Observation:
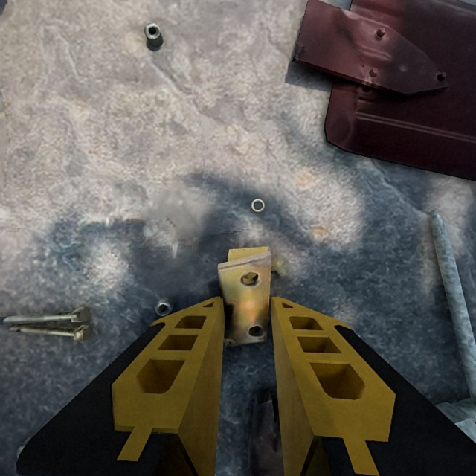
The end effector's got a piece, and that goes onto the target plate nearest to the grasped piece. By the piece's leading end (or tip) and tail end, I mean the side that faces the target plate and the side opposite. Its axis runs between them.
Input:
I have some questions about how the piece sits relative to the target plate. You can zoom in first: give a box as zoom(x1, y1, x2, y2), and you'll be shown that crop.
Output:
zoom(170, 190, 380, 400)
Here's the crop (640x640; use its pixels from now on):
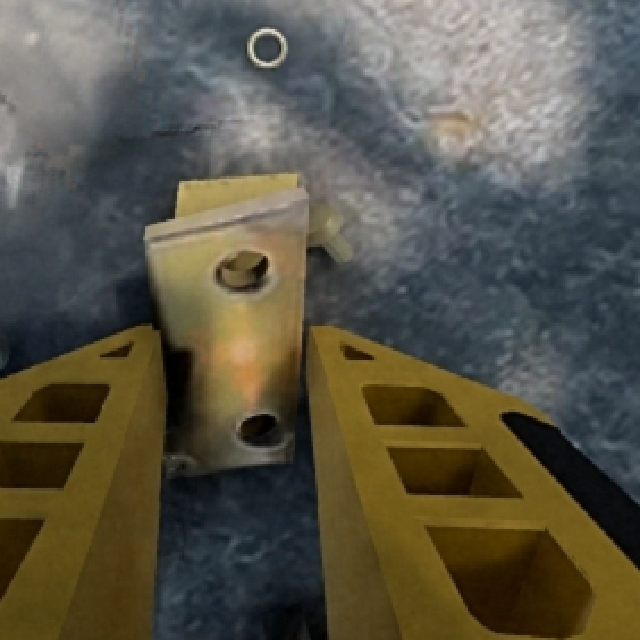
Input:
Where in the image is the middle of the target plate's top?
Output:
(220, 319)
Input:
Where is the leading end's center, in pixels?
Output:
(225, 346)
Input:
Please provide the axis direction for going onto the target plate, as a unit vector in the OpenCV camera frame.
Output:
[-0.04, -0.01, 1.00]
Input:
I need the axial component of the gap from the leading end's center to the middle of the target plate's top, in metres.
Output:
0.0153 m
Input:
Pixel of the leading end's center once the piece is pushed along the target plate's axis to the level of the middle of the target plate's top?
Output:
(219, 317)
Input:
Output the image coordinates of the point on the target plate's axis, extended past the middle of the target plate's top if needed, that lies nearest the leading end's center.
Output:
(226, 348)
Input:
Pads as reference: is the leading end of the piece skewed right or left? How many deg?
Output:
Hard to tell from this view: probably between 28.0 deg left and 0.0 deg. A closer look or another angle would help.
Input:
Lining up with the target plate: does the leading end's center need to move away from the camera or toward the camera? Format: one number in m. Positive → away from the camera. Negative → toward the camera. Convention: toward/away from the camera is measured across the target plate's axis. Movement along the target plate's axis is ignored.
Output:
0.0004
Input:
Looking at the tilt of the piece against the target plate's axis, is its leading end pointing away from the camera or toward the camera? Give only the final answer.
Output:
Toward
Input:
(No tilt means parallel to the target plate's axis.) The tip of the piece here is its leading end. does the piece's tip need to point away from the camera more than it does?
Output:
yes
